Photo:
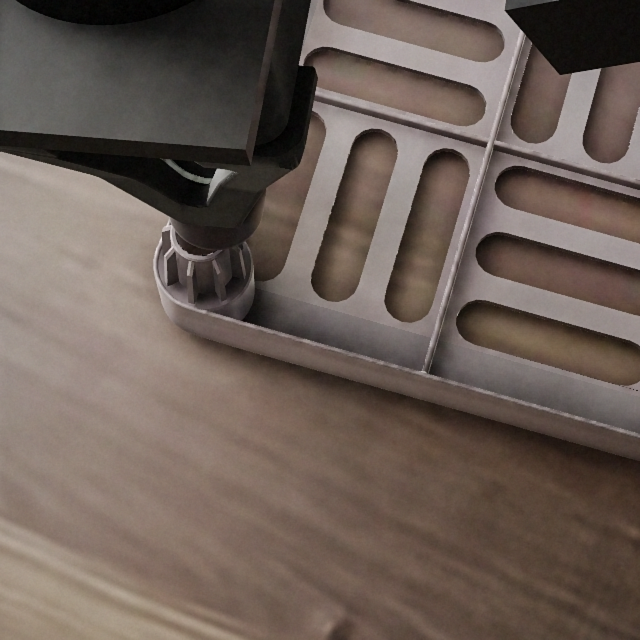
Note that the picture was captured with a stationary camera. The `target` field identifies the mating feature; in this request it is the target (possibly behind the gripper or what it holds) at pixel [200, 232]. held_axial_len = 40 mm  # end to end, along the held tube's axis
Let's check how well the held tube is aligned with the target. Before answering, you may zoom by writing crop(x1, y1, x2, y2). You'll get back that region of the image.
crop(140, 130, 300, 290)
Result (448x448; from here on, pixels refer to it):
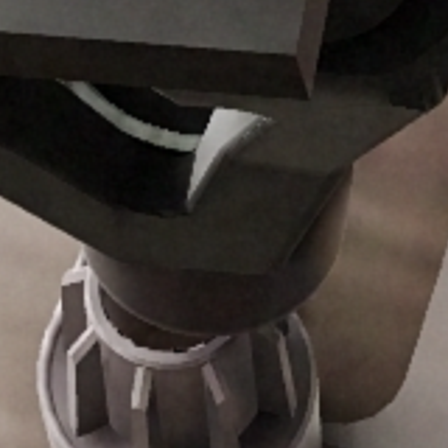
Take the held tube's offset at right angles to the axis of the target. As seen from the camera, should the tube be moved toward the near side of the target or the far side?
near
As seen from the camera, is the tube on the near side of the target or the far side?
far
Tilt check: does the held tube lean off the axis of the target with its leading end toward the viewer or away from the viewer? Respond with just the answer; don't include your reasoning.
Toward
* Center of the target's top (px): (170, 287)
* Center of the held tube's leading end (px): (211, 223)
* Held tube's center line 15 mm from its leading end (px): (212, 141)
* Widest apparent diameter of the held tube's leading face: 268 px
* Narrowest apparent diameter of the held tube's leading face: 239 px
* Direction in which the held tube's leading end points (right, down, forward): [-0.05, 0.40, 0.92]
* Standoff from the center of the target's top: 1 mm
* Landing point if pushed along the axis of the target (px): (211, 229)
